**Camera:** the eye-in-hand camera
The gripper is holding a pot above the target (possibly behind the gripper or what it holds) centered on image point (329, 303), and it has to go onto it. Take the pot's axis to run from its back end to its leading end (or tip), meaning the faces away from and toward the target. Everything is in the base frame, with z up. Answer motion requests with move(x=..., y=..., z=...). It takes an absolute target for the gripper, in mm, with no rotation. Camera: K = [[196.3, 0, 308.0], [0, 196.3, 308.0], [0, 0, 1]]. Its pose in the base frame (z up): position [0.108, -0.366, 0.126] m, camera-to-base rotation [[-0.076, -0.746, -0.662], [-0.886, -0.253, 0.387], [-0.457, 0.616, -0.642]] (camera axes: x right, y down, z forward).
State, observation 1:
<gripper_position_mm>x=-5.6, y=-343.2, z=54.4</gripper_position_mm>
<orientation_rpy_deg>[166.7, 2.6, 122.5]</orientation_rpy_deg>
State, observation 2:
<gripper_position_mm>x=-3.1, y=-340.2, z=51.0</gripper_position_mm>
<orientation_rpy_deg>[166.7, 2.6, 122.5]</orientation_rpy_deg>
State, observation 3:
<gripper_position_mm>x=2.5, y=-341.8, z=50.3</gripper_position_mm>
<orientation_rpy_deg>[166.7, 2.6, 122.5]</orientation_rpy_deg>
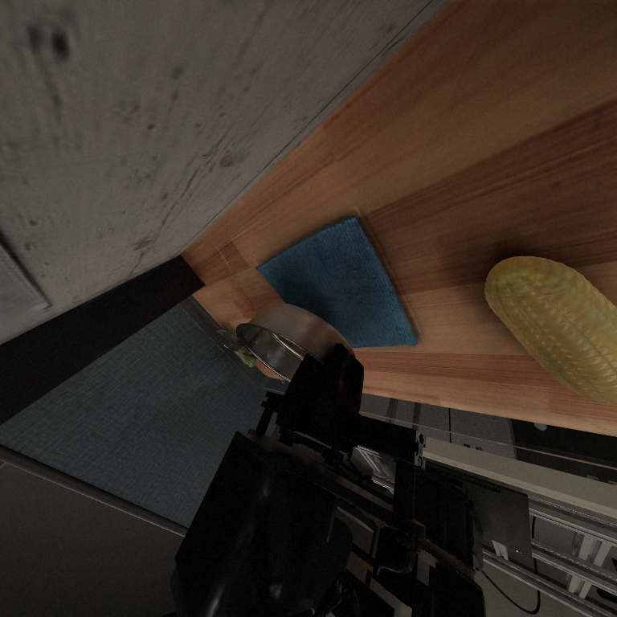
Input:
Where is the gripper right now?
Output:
x=2.5, y=-341.8, z=50.3
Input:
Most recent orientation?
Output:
[166.7, 2.6, 122.5]
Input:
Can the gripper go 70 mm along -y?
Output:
move(x=2.5, y=-411.8, z=50.3)
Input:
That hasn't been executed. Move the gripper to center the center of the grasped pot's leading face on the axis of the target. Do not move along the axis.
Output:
move(x=23.0, y=-350.9, z=50.3)
